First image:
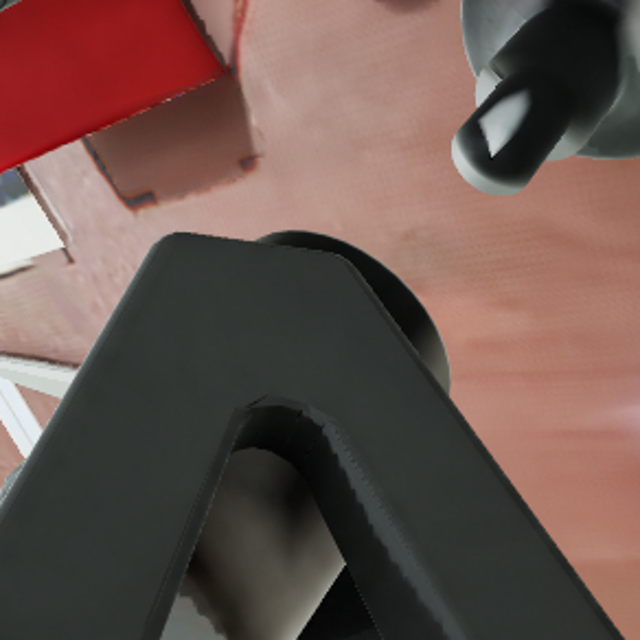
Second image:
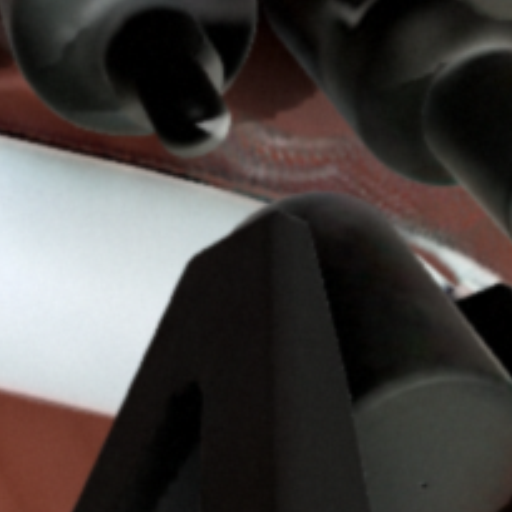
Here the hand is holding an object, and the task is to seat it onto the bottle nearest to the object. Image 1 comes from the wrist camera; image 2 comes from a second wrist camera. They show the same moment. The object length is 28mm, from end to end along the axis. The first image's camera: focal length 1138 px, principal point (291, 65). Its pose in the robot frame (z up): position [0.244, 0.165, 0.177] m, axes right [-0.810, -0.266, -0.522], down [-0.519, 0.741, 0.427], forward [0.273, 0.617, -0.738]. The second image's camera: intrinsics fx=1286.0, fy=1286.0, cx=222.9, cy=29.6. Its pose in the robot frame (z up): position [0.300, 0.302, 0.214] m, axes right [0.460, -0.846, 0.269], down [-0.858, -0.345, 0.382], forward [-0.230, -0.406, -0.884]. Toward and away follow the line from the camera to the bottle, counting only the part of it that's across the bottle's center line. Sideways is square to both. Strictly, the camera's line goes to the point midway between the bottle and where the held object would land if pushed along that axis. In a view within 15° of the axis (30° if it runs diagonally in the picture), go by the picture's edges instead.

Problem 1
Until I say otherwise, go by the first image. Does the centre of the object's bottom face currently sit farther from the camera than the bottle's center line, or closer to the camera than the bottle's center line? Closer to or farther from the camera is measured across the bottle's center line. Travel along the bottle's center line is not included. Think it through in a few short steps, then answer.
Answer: The first image: leading end at (337, 336), bottle at (491, 158)
The second image: leading end at (302, 283), bottle at (193, 123)
Let g be the gap along the axis, d the offset away from the first image's camera, and s the offset to the right in the first image
s ≈ -0.7 mm
In the first image it looks 19.0 mm out along the axis: 0.62 g + 0.78 d = 19.0
In the second image it looks 18.4 mm out along the axis: 0.51 g - 0.76 d + 0.41 s = 18.4
Solving: g = 33.4 mm, d = -2.2 mm
Answer: Closer
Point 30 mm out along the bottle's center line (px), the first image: (351, 331)
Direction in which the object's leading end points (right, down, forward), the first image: [0.53, -0.42, 0.74]
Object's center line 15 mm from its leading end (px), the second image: (359, 379)
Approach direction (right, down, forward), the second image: [-0.27, -0.38, 0.88]
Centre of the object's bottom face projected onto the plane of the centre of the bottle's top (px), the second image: (211, 127)
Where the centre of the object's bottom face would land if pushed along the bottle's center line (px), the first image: (497, 141)
